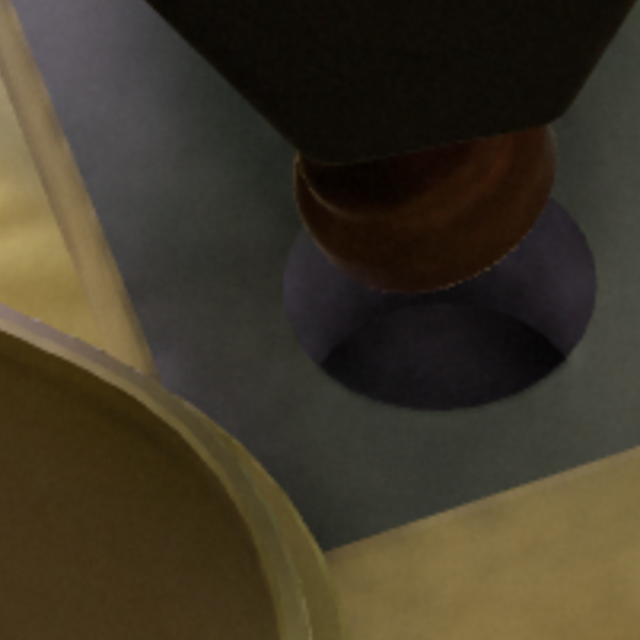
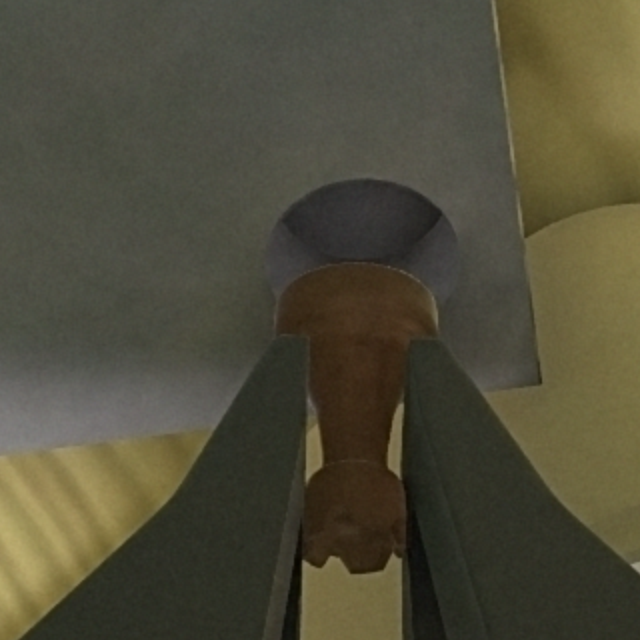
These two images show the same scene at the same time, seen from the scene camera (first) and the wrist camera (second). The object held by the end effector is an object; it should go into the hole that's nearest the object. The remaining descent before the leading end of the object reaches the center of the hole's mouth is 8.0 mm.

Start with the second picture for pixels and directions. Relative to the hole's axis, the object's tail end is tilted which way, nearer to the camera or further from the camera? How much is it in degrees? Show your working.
If it were straight, the object would be seen about 36° from end-on
It's seen about 55° from end-on
Its tail end leans 55 - 36 = 19° further from the camera, so its leading end points nearer to the camera
So: Further, 19 degrees
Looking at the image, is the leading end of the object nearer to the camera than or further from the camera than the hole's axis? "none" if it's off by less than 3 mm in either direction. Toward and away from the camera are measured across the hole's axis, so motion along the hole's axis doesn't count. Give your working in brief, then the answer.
The second picture: leading end at (356, 308), hole at (362, 262)
The first picture: leading end at (435, 186), hole at (439, 281)
Let g be the gap along the axis, d the offset away from the second picture's camera, and s the offset to the right in the second picture
s ≈ -0.8 mm
In the second picture it looks 4.4 mm out along the axis: 0.57 g + 0.82 d = 4.4
In the first picture it looks 5.6 mm out along the axis: 0.62 g - 0.16 d - 0.76 s = 5.6
Solving: g = 8.0 mm, d = -0.2 mm
So: none
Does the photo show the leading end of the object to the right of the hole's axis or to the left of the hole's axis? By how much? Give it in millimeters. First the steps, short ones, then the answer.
Leading end at (356, 308), hole at (362, 262)
Gap along the axis ≈ 8.0 mm
Pushed straight in, it lands at (355, 261)
Its miss has a component of 7.8 px to the left
Scale that way ≈ 9.96 px/mm
Offset = 7.8 / 9.96 = 0.8 mm
So: Left, 0.8 mm
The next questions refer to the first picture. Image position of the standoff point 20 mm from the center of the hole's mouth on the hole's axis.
(432, 49)
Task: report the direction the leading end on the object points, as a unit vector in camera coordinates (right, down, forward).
[0.35, 0.41, 0.84]
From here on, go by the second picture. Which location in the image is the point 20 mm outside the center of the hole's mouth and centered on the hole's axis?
(366, 391)
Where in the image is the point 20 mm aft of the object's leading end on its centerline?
(354, 500)
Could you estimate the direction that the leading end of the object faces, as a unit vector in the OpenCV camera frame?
[0.00, -0.72, 0.69]
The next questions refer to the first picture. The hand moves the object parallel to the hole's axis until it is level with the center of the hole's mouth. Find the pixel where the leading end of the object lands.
(438, 271)
